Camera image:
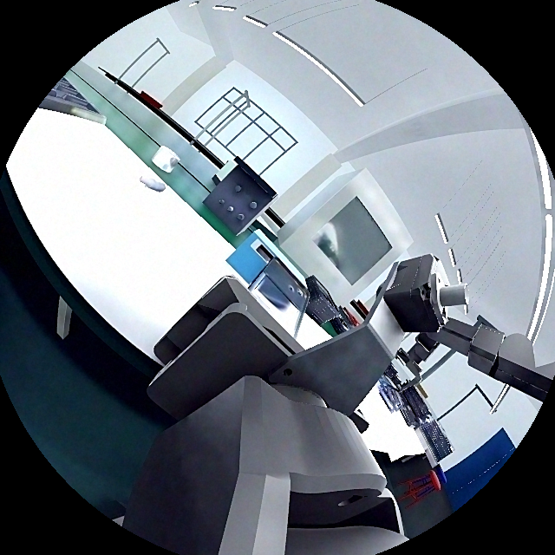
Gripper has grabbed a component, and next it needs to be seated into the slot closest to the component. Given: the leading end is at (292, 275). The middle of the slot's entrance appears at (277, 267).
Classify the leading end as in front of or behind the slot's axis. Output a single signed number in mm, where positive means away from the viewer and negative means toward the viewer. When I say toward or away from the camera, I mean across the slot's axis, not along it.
+9.3

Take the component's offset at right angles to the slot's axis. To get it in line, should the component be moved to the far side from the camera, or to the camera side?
To the camera side, 9.3 mm.

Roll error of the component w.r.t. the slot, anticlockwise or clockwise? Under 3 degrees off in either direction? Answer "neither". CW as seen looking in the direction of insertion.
neither

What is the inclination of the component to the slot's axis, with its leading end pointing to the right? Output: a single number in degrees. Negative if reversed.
+15

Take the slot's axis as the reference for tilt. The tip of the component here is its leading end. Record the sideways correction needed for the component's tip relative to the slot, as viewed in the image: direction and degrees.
Left, 15°

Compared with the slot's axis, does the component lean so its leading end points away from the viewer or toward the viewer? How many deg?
10 degrees toward

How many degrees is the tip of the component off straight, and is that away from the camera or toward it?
10°, toward the camera
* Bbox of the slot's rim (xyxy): [255, 243, 299, 289]
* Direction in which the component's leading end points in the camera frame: [0.29, -0.45, 0.85]

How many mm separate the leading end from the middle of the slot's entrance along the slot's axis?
Can't tell exactly when looking along the axis: about 0 to 18 mm. A side view would settle it.
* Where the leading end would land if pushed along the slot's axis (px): (291, 273)
